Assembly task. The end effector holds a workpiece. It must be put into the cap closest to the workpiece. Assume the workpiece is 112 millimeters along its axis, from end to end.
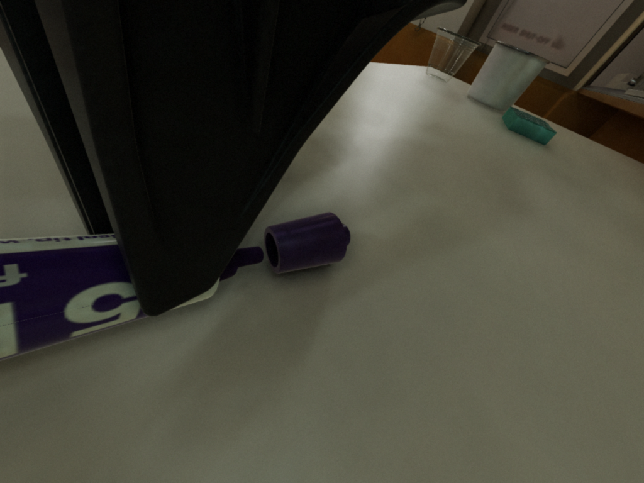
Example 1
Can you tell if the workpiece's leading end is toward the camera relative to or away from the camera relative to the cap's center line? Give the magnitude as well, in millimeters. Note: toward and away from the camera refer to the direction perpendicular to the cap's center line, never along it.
toward, 2.5 mm
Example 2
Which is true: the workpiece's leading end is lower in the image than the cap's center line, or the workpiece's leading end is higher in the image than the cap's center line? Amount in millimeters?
lower, 0.5 mm
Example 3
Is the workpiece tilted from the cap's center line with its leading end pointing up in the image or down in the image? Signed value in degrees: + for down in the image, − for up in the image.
+2
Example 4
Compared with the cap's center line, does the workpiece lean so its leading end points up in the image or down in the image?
down
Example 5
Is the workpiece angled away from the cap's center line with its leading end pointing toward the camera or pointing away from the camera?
away
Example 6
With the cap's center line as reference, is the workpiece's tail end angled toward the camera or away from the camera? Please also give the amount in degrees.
toward, 26°
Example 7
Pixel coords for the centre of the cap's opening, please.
(271, 250)
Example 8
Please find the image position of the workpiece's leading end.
(263, 253)
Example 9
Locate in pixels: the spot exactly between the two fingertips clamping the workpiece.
(162, 283)
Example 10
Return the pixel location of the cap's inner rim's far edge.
(266, 251)
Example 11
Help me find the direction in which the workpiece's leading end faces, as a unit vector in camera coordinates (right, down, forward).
[0.57, -0.09, 0.82]
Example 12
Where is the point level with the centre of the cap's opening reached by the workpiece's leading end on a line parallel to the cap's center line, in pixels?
(274, 251)
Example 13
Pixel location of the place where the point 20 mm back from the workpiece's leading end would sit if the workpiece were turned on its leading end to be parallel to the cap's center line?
(188, 269)
